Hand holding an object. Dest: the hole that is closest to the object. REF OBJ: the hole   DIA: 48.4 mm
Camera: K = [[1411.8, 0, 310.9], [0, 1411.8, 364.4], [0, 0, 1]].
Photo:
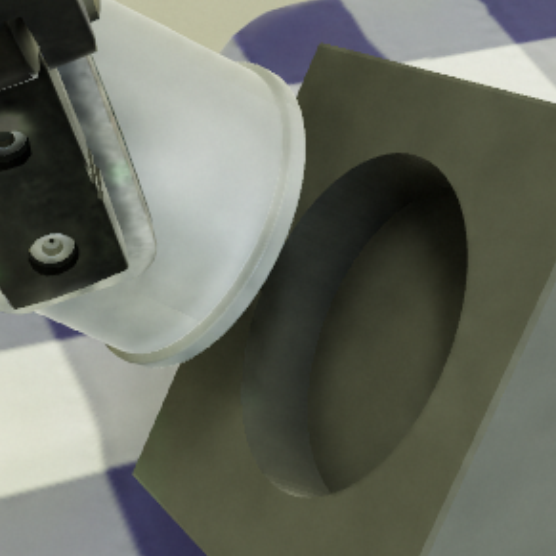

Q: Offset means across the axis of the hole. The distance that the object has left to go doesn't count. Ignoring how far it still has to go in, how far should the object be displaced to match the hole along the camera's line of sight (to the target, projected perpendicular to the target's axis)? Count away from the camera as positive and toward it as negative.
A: -20 mm
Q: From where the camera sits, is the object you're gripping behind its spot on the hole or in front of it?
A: Behind
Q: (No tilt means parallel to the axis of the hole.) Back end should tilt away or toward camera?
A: away
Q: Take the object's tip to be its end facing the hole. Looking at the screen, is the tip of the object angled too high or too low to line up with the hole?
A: Too low
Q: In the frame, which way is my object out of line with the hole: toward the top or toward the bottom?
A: top
